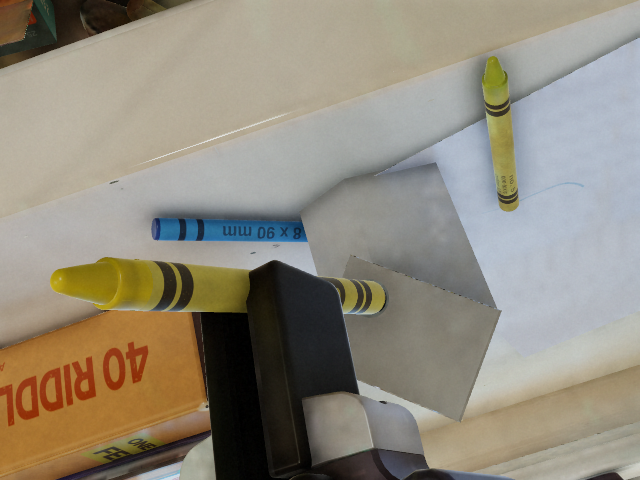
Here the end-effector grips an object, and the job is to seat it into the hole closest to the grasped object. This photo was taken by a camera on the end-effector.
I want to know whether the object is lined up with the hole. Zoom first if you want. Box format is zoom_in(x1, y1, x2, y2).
zoom_in(340, 250, 450, 360)
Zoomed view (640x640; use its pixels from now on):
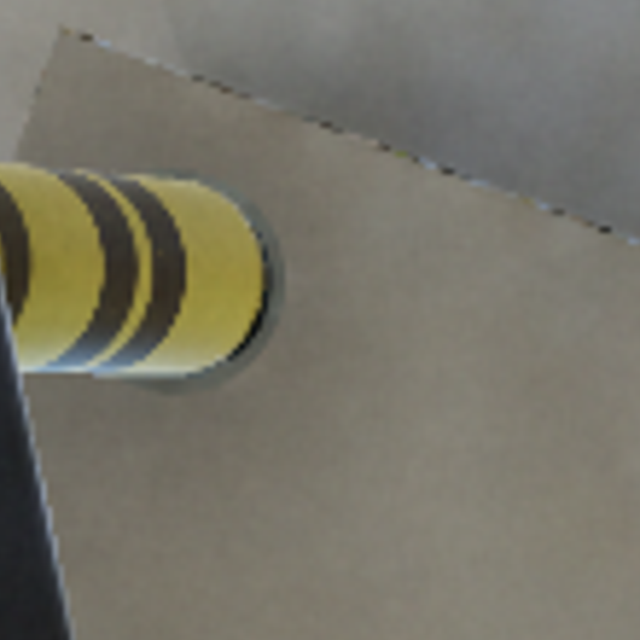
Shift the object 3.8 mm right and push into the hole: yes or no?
No. That move goes the wrong way. Tilt the object's rear end 20.8 degrees right, pivoting on its leading end. Move the object 3.8 mm left. Then push it straight in.
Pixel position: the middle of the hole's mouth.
(174, 281)
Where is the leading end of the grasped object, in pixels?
(184, 277)
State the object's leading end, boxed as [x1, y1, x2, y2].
[101, 181, 269, 374]
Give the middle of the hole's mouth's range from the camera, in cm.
20.0 cm
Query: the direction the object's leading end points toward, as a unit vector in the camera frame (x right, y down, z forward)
[0.55, 0.09, 0.83]
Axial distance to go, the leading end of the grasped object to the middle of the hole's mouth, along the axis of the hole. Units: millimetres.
Hard to tell from nearly end-on: probably 15 to 36 mm. A side view would settle it.
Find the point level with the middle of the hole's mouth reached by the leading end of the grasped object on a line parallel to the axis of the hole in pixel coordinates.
(253, 281)
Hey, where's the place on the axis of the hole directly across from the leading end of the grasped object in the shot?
(95, 277)
